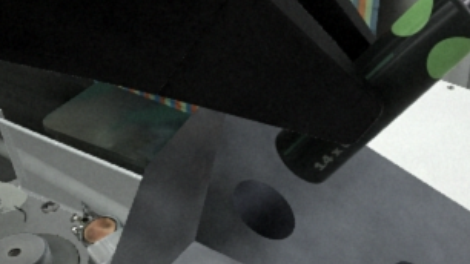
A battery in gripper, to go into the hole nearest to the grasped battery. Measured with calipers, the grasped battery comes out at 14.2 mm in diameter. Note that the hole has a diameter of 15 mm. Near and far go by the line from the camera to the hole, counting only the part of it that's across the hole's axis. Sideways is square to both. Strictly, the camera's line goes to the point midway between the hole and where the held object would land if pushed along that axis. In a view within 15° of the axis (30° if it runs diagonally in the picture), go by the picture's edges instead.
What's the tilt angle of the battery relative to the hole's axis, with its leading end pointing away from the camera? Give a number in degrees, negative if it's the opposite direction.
-2
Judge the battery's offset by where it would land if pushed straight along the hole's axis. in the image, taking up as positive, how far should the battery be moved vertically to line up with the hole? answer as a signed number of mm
-2.3 mm
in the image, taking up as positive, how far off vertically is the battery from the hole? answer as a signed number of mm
+2.3 mm
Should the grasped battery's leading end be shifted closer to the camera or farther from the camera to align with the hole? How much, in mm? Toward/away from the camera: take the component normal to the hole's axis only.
Closer, 9.5 mm
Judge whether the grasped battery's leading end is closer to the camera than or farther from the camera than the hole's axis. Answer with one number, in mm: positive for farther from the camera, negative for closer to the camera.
+9.5
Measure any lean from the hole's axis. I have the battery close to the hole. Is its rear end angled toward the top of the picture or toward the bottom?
Bottom
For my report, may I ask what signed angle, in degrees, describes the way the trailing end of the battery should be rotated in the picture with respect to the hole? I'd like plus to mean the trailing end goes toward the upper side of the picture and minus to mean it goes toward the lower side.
+2°
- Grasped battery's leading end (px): (300,158)
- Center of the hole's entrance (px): (264,209)
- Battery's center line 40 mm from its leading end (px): (434,36)
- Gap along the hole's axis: 8.5 mm
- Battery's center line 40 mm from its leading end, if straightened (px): (426,32)
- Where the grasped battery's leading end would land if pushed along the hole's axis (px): (276,182)
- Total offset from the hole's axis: 9.8 mm
